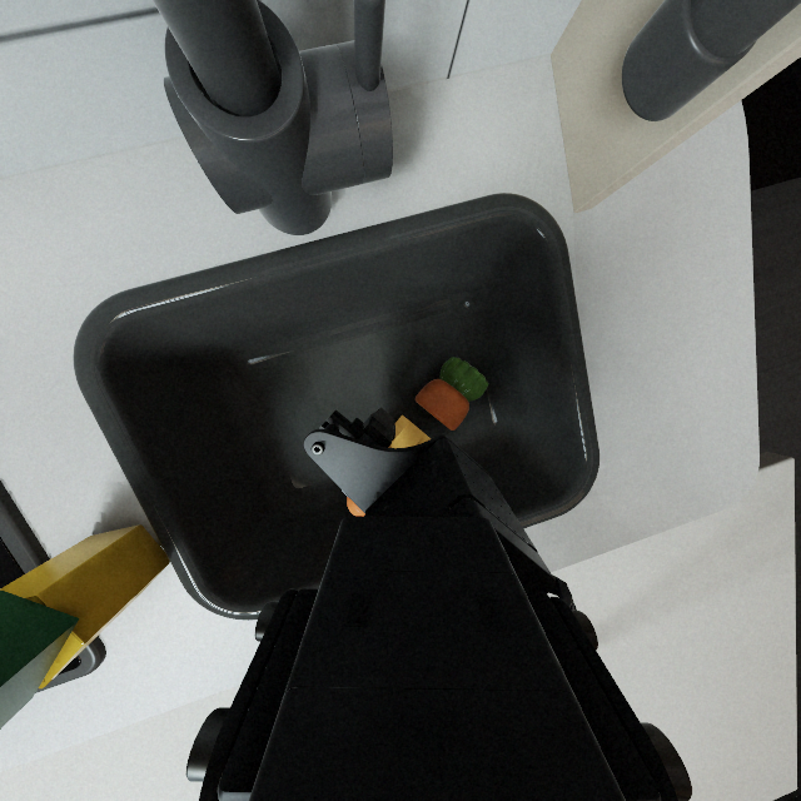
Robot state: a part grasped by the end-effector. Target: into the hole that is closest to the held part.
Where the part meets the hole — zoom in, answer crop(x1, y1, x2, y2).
crop(300, 360, 490, 550)
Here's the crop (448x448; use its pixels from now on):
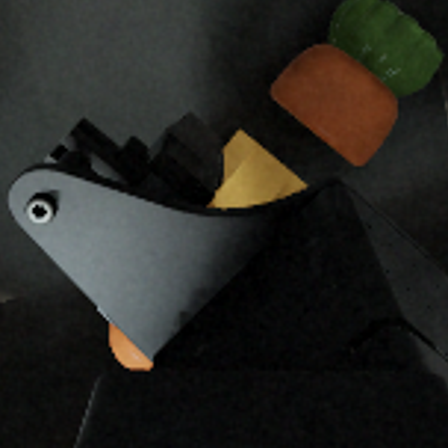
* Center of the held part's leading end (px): [282, 164]
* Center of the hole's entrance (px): [312, 130]
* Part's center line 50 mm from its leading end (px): [166, 309]
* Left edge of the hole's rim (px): [273, 98]
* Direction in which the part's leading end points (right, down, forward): [0.64, -0.77, 0.05]
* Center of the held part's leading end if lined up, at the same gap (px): [286, 162]
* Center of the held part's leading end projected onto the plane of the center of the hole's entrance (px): [311, 129]
